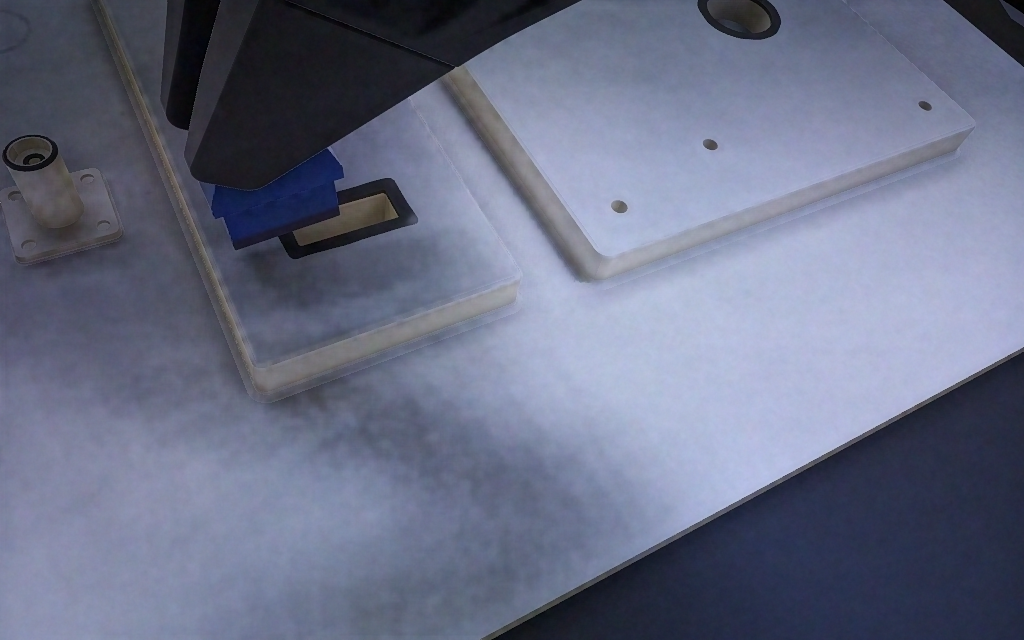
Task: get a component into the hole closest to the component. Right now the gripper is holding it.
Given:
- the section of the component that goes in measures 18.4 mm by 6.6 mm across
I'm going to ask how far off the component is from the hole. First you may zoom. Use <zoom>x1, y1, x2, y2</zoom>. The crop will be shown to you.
<zoom>40, 0, 480, 440</zoom>
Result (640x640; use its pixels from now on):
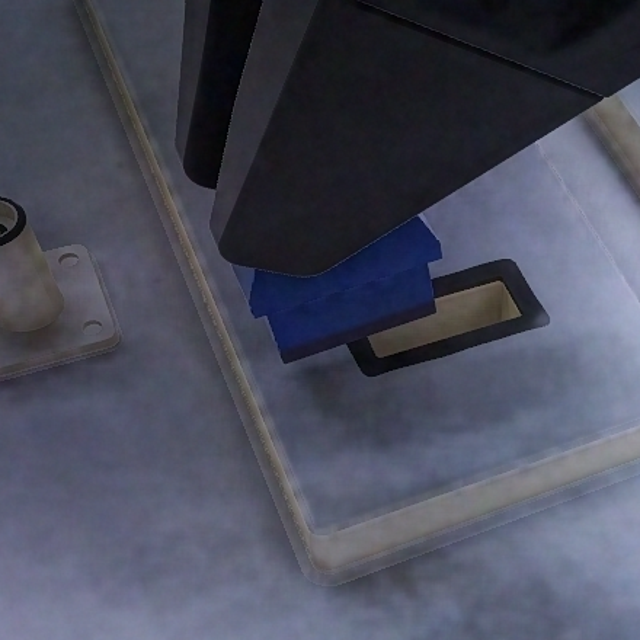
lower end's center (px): (352, 319)
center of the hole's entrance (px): (441, 315)
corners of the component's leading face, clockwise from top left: (266, 326), (416, 277), (437, 312), (284, 364)
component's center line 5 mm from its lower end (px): (344, 289)
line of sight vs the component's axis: 45 deg
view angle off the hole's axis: 41 deg
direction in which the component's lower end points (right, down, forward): [-0.05, 0.59, 0.80]
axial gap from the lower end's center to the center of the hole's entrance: 5.7 mm
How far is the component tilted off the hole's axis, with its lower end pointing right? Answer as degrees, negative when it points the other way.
5
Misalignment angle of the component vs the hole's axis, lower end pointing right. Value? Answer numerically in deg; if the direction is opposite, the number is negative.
5
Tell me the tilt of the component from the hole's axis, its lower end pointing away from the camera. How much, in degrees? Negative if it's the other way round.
-3
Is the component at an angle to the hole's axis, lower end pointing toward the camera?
yes
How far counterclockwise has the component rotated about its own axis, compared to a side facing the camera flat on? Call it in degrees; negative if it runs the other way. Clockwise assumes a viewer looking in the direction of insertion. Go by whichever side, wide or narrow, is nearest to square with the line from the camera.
9
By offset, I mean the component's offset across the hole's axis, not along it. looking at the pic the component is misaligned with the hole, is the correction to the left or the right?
to the right
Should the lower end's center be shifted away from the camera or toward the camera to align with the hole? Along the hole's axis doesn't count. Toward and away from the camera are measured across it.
away
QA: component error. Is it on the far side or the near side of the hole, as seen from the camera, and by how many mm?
Near side, 4.7 mm
